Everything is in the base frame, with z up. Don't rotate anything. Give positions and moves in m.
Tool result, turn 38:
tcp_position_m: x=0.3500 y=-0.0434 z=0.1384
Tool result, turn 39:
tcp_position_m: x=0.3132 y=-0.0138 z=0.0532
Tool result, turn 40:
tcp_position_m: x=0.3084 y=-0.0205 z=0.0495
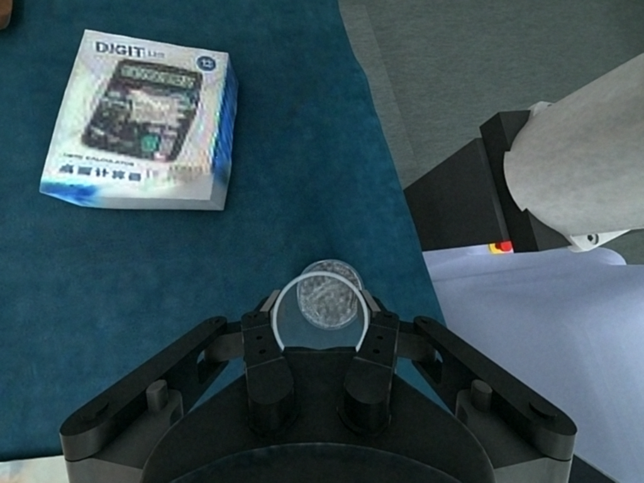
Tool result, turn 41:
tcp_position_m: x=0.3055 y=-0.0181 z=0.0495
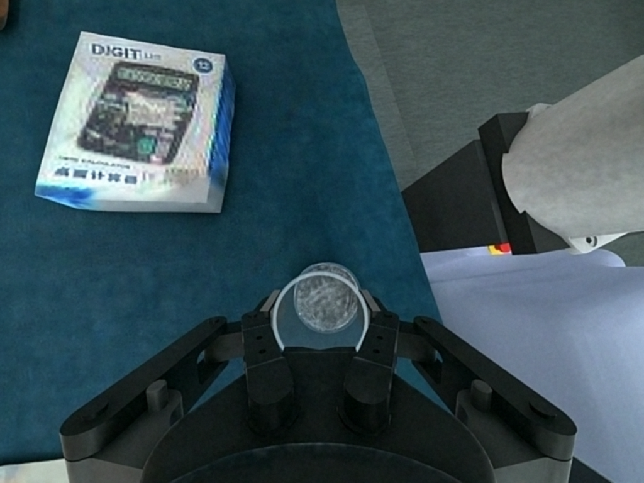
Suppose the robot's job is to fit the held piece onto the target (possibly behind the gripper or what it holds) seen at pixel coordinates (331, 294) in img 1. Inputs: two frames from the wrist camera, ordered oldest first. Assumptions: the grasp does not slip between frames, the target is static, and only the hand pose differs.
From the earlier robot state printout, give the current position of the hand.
x=0.3055 y=-0.0181 z=0.0495
